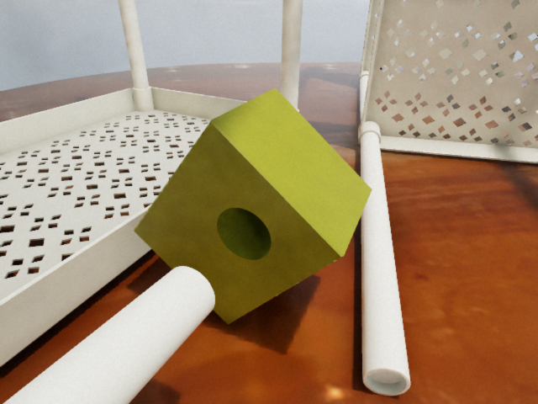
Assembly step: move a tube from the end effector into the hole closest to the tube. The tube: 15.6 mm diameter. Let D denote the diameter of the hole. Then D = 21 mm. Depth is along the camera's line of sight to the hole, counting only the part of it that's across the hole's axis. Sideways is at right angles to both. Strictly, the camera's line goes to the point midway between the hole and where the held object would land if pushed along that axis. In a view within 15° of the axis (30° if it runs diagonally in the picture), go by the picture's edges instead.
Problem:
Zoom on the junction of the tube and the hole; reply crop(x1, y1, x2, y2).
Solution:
crop(50, 94, 360, 404)
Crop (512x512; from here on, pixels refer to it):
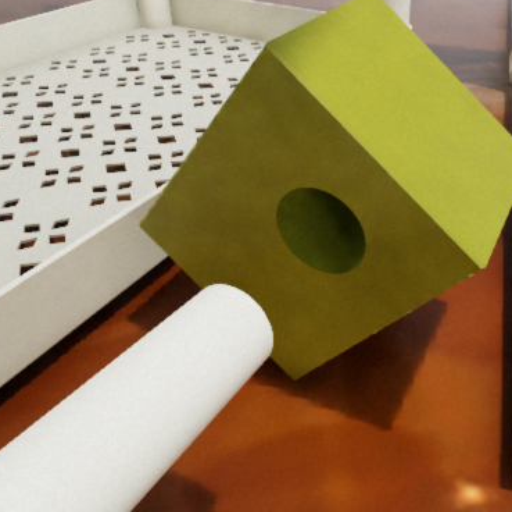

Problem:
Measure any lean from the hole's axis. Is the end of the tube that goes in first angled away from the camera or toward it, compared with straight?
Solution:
away

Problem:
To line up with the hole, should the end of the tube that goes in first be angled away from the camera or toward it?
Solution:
toward
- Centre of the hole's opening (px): (319, 232)
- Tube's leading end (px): (234, 324)
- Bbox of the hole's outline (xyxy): [276, 187, 365, 273]
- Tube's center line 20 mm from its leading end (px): (147, 406)
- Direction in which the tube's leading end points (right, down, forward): [0.40, -0.34, 0.85]
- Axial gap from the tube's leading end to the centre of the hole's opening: 29 mm
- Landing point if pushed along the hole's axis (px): (317, 231)
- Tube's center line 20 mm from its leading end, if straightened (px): (148, 420)
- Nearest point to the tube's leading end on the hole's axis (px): (236, 325)
